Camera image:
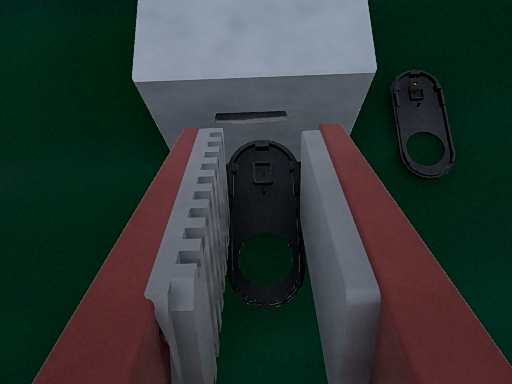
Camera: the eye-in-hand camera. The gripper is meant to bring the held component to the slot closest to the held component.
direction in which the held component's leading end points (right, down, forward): [-0.02, -0.95, 0.31]
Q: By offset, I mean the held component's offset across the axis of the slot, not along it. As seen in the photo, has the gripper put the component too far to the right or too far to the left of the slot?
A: It has put it too far to the right.
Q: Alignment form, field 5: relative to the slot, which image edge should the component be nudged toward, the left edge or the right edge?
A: Left edge
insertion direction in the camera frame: [-0.03, -0.95, 0.32]
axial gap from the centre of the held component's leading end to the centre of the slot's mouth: 7 mm
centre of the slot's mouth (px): (251, 117)
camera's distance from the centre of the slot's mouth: 9.1 cm
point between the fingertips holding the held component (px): (263, 177)
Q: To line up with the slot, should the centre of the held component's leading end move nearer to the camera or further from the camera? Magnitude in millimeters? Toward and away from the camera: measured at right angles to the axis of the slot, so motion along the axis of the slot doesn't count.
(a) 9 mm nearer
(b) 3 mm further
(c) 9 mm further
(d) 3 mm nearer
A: b
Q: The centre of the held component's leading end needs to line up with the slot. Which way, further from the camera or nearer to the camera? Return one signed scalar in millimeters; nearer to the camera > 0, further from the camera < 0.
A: -3
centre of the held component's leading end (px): (261, 139)
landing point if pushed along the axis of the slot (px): (260, 109)
